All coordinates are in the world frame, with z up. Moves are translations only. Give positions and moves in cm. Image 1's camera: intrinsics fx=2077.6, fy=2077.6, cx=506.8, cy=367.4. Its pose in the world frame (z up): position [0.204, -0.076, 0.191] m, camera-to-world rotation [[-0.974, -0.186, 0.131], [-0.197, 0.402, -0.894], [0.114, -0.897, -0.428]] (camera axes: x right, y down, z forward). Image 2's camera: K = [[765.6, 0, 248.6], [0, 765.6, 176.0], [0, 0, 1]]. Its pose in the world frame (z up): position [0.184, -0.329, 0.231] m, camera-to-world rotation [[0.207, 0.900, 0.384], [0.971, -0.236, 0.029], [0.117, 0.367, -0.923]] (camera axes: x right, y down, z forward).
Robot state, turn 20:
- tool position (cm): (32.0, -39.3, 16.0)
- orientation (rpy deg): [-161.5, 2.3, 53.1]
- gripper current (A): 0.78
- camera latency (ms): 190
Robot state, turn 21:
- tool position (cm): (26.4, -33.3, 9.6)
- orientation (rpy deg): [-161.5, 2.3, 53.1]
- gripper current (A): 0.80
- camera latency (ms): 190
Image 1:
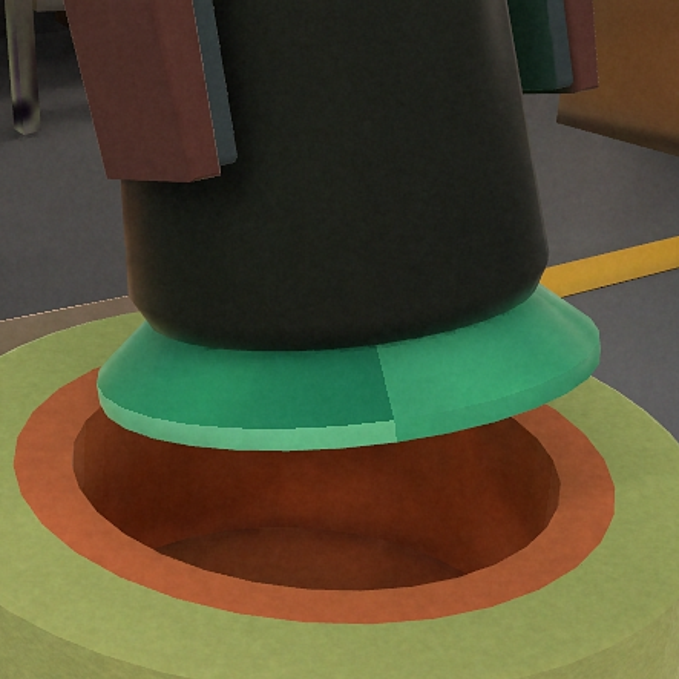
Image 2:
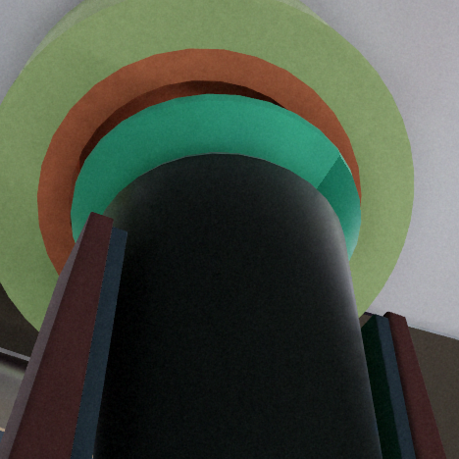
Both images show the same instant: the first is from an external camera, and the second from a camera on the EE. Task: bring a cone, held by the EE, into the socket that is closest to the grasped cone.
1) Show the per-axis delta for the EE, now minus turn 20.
(-5.6, 6.0, -6.4)

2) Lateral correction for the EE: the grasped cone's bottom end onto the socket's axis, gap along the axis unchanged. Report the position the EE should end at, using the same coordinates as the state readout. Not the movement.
(26.8, -33.6, 9.6)

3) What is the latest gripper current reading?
0.80 A

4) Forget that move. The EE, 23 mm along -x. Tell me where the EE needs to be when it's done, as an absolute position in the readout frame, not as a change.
(24.1, -33.3, 9.6)
